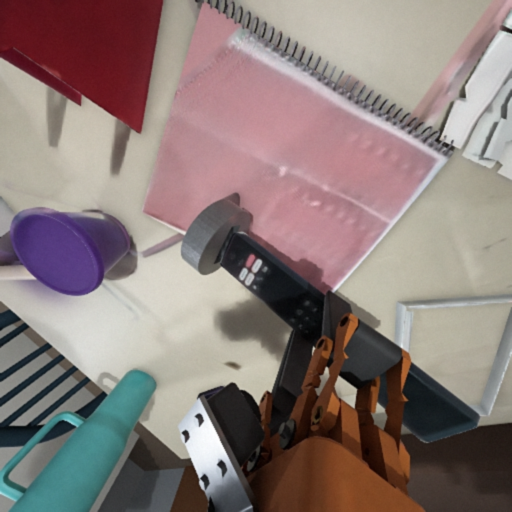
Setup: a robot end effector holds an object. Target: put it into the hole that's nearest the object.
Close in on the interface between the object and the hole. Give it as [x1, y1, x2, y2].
[170, 200, 330, 360]
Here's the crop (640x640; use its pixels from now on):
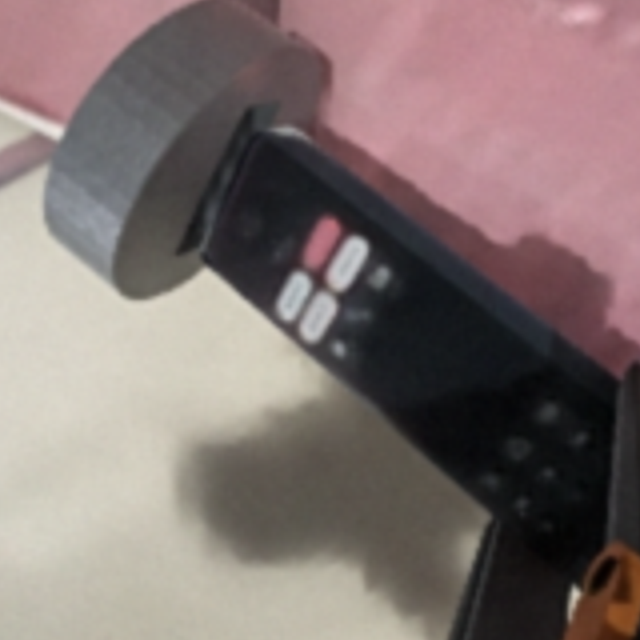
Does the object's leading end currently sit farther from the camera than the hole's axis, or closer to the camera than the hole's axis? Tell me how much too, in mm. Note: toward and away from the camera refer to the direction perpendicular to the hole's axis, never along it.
Hard to tell from this view: somewhere between 3.0 mm closer and 10.0 mm farther. A closer look or another angle would help.
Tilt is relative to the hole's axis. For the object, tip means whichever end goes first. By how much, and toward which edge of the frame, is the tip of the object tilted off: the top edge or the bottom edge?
2° toward the top edge
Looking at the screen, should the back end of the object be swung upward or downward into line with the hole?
upward
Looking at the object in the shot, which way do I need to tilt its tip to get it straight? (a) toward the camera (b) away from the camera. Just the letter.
a
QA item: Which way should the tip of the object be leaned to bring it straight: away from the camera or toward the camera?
The tip should be leaned 3° toward the camera.
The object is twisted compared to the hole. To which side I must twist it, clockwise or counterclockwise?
Clockwise
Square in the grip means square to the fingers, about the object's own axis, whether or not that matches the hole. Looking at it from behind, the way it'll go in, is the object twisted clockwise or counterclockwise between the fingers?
counterclockwise
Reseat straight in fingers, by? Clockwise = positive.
+6°
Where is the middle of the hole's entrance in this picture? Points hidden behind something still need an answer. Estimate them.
(227, 179)
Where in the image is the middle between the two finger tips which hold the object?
(595, 476)
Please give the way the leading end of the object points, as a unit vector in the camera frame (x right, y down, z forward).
[-0.75, -0.60, 0.27]
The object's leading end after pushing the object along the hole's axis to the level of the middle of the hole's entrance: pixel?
(226, 179)
